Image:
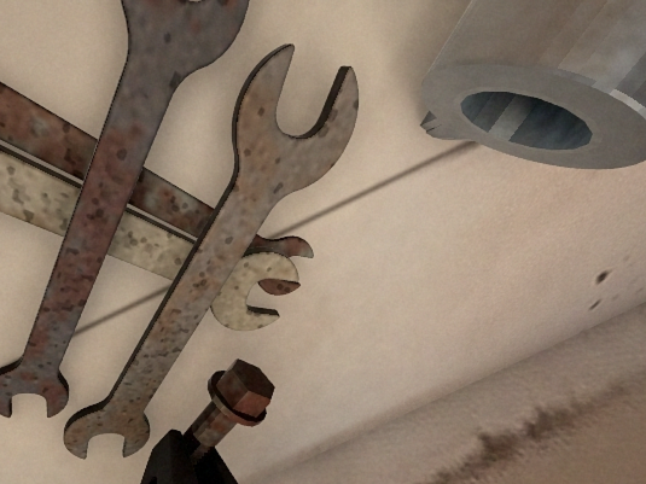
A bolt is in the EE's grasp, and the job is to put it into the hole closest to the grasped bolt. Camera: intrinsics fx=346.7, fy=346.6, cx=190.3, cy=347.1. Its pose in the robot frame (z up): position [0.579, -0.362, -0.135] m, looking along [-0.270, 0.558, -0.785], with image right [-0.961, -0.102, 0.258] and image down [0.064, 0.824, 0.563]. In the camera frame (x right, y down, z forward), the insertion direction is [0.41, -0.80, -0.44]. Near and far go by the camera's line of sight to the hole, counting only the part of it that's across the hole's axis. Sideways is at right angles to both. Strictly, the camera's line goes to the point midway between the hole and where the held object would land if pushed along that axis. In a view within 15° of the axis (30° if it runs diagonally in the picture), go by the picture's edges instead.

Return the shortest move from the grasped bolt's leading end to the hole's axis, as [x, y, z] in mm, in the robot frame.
[-16.8, 5.8, 4.5]
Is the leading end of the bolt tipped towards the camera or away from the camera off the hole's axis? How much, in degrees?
Towards, 0.5°
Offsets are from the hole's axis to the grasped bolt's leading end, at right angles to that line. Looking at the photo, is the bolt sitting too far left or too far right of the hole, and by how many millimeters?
Too far left, 15 mm
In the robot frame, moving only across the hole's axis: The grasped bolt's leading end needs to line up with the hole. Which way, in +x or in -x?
-x
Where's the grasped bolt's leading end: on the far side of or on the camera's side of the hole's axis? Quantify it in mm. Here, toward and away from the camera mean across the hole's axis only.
Camera's side, 10 mm
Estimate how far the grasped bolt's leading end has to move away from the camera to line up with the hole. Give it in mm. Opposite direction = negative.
10
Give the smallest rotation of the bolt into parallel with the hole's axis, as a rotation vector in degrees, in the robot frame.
[6, -2, 5]
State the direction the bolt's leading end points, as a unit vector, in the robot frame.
[-0.40, -0.91, 0.11]
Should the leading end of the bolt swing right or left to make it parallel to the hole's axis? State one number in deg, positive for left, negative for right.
7.9
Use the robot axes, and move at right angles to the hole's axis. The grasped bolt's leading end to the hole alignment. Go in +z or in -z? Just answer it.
+z
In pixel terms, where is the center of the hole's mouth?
(520, 122)
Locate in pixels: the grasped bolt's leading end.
(254, 378)
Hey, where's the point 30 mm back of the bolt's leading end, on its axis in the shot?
(197, 442)
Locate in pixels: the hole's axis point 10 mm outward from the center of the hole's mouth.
(480, 175)
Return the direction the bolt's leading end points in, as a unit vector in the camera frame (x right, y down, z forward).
[0.51, -0.71, -0.48]
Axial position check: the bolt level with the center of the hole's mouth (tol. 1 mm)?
No
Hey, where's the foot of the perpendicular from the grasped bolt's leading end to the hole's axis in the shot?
(309, 398)
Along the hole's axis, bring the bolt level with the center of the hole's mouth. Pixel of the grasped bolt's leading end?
(450, 72)
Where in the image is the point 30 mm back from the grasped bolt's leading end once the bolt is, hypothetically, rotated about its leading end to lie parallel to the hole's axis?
(206, 451)
